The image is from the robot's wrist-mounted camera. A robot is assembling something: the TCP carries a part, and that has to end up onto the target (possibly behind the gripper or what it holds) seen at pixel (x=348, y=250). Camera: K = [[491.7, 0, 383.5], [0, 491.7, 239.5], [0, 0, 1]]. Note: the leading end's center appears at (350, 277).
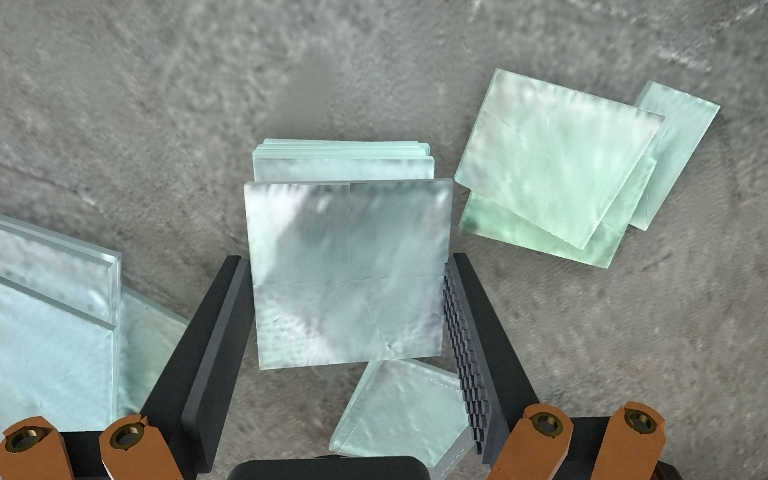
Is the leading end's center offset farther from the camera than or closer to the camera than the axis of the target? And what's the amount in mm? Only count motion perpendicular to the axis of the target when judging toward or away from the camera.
0 mm
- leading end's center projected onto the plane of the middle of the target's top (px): (350, 251)
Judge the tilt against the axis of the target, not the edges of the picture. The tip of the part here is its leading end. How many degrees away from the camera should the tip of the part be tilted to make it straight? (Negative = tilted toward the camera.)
-4.6°
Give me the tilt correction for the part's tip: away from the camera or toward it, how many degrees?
Toward the camera, 4.6°
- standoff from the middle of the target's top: 18 mm
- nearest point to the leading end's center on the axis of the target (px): (348, 276)
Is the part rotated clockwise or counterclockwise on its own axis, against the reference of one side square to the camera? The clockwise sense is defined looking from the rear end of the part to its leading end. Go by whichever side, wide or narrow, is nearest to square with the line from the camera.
counterclockwise
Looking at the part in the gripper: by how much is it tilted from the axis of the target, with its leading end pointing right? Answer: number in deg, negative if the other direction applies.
0.9
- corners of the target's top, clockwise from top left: (252, 158), (439, 158), (427, 326), (270, 329)
